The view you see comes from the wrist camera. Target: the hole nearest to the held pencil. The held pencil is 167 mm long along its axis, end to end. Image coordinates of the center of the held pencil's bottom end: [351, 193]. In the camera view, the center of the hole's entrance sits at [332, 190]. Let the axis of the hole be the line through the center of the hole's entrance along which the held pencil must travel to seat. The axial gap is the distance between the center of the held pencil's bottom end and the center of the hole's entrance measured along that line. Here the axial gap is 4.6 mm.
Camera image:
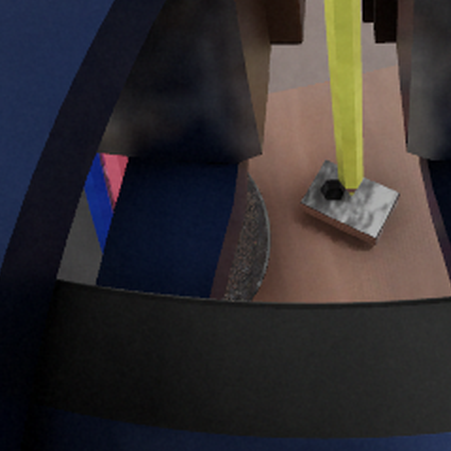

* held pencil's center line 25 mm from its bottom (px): [349, 161]
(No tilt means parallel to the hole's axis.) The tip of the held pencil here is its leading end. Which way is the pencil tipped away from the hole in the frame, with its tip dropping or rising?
dropping
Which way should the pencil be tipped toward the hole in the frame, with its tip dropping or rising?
rising
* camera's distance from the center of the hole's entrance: 23.3 cm
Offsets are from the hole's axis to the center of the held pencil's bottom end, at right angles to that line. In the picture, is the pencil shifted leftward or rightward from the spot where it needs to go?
It's shifted rightward.
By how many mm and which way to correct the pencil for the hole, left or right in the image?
6.2 mm left
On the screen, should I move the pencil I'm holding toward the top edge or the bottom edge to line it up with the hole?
top
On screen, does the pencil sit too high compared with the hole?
No
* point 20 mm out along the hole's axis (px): [329, 177]
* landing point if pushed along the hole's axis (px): [352, 196]
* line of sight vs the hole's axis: 12°
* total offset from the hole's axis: 6.6 mm
